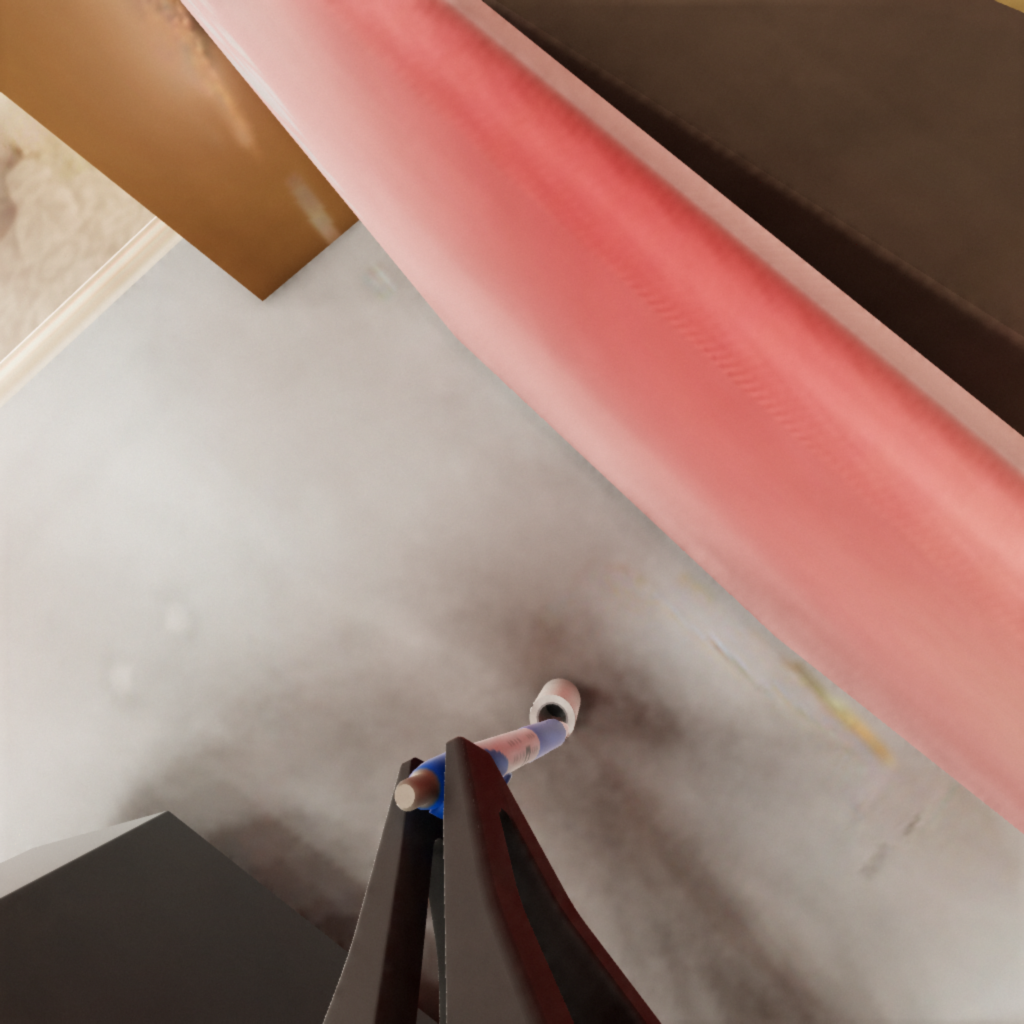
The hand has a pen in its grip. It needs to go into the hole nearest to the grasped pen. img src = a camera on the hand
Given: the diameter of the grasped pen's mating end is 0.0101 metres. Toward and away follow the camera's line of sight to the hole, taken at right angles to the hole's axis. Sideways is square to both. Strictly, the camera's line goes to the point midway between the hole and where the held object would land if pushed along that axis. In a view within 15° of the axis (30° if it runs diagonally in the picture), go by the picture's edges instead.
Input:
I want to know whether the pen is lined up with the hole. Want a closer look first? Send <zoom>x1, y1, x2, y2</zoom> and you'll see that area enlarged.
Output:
<zoom>520, 650, 640, 770</zoom>
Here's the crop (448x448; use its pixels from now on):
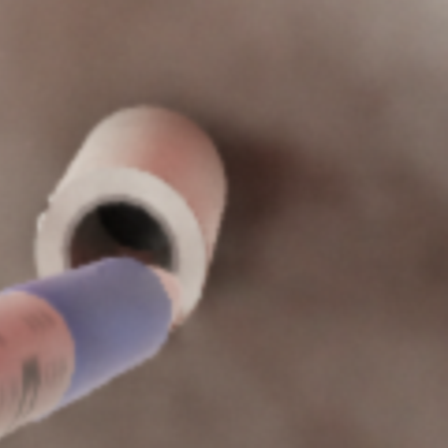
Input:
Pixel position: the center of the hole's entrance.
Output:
(120, 255)
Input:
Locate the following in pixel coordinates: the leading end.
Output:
(164, 292)
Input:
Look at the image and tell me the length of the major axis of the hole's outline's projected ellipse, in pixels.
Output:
110
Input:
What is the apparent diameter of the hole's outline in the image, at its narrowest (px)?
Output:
100
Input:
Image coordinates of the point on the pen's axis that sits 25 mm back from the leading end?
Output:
(114, 315)
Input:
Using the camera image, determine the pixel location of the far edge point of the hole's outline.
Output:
(102, 305)
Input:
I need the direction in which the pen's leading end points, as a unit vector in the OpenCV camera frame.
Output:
[0.29, 0.29, 0.91]
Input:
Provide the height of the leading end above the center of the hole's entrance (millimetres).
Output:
25.6
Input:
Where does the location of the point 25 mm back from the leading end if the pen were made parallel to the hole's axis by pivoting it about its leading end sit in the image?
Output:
(142, 363)
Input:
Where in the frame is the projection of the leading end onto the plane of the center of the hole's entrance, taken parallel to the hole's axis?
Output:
(182, 234)
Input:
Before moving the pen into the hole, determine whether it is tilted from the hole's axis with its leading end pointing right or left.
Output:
right
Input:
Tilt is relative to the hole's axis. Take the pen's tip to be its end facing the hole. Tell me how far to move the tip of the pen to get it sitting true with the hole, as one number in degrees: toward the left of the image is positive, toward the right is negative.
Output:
10°
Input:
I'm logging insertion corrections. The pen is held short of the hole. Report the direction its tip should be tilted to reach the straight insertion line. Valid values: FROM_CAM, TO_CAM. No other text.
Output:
TO_CAM
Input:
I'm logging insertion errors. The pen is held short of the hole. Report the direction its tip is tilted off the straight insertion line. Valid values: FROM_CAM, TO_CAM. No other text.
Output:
FROM_CAM
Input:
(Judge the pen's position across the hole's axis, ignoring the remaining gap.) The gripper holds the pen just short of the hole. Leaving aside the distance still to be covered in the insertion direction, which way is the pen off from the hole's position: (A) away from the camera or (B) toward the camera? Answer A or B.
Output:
B
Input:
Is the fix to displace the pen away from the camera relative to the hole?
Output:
Yes
